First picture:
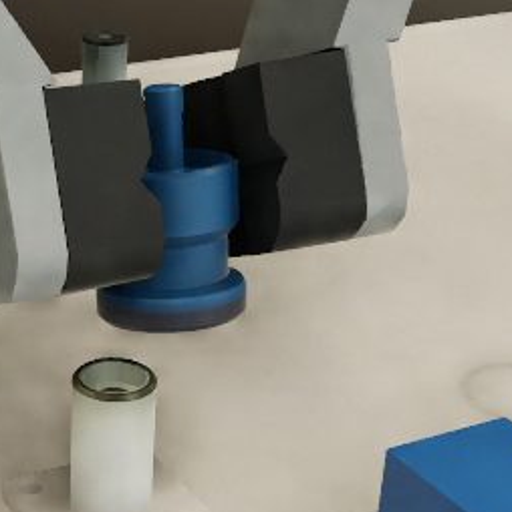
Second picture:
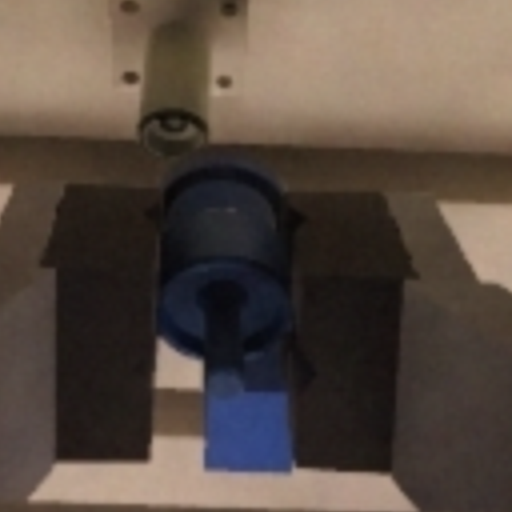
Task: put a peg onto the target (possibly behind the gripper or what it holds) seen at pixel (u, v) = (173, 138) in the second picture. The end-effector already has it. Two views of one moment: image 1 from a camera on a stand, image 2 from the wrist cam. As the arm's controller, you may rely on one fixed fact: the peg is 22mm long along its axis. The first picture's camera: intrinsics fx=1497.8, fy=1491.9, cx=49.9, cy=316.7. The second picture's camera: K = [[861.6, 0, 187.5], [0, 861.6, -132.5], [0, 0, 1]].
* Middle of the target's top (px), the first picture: [114, 376]
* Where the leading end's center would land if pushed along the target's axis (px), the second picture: [220, 148]
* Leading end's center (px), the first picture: [171, 312]
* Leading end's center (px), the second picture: [220, 196]

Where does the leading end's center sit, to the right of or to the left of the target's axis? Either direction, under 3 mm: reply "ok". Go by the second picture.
Right

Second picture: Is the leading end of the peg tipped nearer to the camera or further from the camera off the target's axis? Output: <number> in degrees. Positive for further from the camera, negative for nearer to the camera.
11

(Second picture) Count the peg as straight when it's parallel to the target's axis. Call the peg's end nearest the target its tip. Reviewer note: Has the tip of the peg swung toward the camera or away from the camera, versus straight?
The tip has swung 11° away from the camera.
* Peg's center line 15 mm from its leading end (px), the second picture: [222, 314]
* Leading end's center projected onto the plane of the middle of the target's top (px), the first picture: [169, 371]
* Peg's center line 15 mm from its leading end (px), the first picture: [165, 160]

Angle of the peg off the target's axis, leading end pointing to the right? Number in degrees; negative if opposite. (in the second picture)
-1

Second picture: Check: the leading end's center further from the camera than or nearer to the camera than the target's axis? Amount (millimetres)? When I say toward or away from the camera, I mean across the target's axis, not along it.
1.3 mm further

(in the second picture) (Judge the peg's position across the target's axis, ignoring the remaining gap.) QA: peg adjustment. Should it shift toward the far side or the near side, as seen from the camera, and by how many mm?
Near side, 1.3 mm
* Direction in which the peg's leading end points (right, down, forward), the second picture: [0.02, -0.36, 0.93]
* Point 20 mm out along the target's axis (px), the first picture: [120, 186]
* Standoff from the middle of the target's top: 6.5 mm

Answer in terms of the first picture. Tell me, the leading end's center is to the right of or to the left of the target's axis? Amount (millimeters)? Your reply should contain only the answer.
5.3 mm right
